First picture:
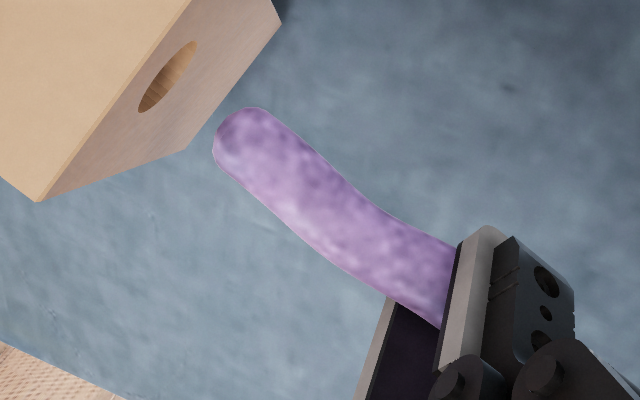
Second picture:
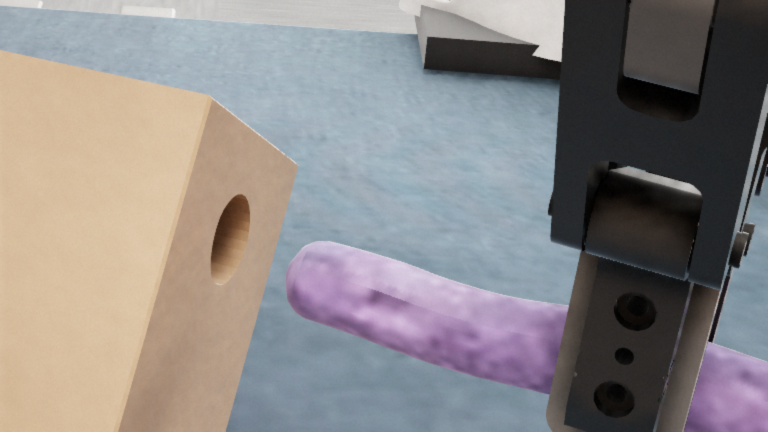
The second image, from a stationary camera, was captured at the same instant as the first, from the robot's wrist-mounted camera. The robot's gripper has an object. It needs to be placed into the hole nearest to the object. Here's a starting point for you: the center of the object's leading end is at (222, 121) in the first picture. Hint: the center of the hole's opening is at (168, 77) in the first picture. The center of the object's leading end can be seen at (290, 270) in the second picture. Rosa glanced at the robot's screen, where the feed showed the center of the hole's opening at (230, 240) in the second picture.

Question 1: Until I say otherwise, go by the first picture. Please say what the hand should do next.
Swing the object's rear end 4.3° to the near side, pivoting on its leading end. Shift the object 2.9 mm to the near side. Then guide it straight in.
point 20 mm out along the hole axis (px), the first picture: (251, 143)
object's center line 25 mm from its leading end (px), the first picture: (318, 201)
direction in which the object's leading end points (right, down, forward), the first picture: [-0.76, -0.63, -0.18]
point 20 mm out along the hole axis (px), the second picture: (332, 264)
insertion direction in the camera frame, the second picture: [-0.94, -0.22, 0.26]
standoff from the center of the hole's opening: 12.9 mm
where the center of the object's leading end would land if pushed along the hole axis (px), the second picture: (225, 254)
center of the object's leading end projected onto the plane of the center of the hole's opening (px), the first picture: (170, 79)
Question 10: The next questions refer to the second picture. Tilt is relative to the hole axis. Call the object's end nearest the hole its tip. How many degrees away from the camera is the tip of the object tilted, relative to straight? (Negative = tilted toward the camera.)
1.9°
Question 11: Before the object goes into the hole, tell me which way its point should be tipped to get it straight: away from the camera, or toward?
Toward
